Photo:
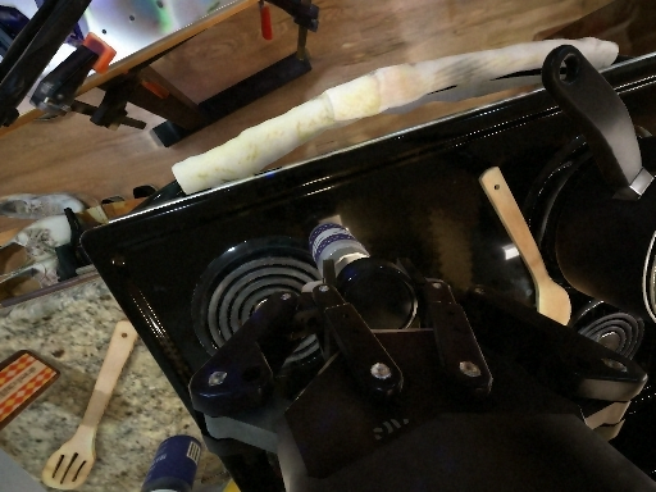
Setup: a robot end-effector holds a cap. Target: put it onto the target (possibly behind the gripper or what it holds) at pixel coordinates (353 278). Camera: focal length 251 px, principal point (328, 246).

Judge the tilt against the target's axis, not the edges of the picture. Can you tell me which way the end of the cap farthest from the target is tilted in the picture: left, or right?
Left
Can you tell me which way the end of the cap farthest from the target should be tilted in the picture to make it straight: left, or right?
Right
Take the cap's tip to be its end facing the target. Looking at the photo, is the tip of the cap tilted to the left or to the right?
To the right.
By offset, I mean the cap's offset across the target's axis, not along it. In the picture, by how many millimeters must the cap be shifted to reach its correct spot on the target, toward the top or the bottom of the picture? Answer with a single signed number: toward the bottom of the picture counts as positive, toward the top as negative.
+6 mm
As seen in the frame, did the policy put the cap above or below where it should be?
Above
